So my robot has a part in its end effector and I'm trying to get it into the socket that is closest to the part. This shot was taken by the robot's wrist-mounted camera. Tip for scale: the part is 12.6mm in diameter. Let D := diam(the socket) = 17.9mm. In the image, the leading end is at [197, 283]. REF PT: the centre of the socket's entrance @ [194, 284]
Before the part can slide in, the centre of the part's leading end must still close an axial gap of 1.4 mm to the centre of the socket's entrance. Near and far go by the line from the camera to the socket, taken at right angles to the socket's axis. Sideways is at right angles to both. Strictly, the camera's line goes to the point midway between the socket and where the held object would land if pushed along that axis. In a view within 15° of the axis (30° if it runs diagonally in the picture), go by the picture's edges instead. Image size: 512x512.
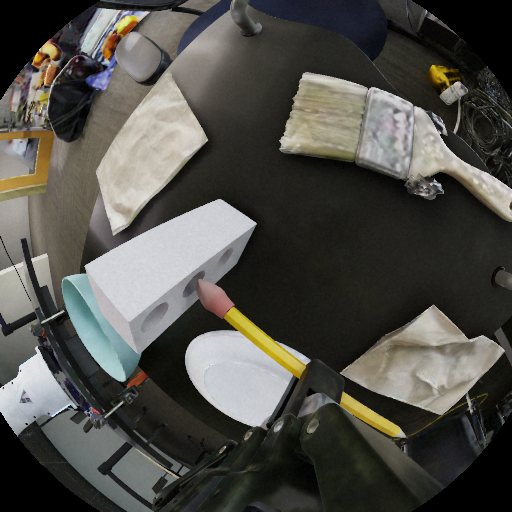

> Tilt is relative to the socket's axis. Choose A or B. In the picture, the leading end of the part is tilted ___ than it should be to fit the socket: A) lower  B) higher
B
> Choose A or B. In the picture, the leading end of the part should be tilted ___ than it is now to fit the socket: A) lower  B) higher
A
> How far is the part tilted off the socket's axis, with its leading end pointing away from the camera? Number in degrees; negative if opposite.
3
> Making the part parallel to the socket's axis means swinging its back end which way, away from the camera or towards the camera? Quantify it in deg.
3 deg away
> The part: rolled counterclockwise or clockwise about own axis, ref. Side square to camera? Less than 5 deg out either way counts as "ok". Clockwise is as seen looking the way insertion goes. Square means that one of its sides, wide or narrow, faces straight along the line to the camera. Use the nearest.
clockwise
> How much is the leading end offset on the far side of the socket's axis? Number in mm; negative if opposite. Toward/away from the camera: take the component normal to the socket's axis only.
-1
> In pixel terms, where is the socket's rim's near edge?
[189, 281]
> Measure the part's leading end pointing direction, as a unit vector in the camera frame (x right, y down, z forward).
[-0.76, -0.61, 0.21]
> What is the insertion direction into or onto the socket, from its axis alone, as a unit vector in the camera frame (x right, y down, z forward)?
[-0.80, -0.58, 0.13]
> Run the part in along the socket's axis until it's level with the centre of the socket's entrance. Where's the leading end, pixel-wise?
[195, 281]
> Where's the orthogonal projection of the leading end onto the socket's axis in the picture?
[196, 286]
